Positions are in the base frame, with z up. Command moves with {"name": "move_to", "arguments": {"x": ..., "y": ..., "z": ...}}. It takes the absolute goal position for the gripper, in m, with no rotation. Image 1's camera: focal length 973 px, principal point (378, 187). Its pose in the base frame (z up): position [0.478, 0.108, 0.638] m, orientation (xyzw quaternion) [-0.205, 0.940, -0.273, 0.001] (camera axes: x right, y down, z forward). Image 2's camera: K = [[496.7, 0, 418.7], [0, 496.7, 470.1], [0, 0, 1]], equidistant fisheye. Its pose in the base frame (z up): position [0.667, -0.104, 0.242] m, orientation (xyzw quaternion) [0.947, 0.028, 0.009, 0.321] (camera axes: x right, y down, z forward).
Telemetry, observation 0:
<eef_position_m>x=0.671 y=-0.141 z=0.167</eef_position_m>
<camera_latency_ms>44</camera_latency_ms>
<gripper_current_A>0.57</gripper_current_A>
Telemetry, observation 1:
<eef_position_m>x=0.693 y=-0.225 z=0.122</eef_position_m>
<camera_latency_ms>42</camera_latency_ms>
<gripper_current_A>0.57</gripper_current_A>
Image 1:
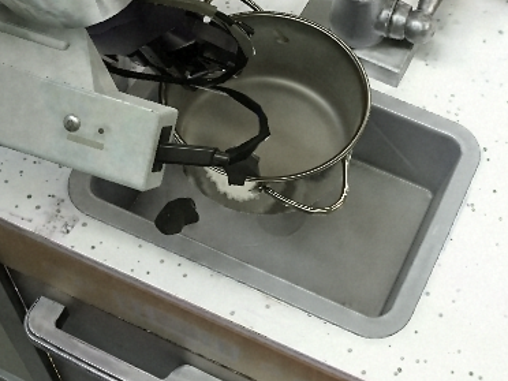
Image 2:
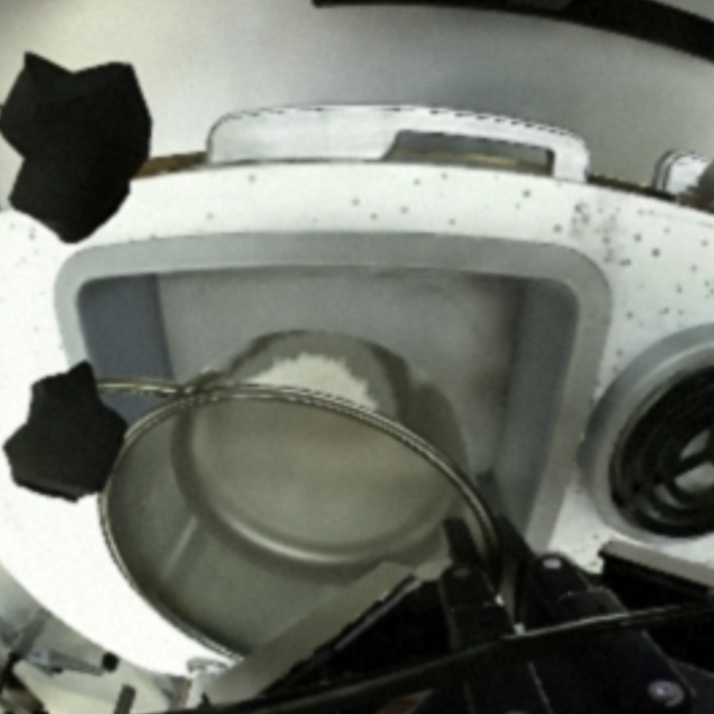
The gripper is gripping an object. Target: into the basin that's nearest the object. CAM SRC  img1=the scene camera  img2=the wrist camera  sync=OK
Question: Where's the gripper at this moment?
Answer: x=0.693 y=-0.225 z=0.122

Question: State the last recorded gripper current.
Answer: 0.57 A

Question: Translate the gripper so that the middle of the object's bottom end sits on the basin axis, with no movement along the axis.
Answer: {"name": "move_to", "arguments": {"x": 0.683, "y": -0.234, "z": 0.122}}

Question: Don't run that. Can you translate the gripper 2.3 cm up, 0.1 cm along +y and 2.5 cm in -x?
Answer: {"name": "move_to", "arguments": {"x": 0.668, "y": -0.224, "z": 0.145}}
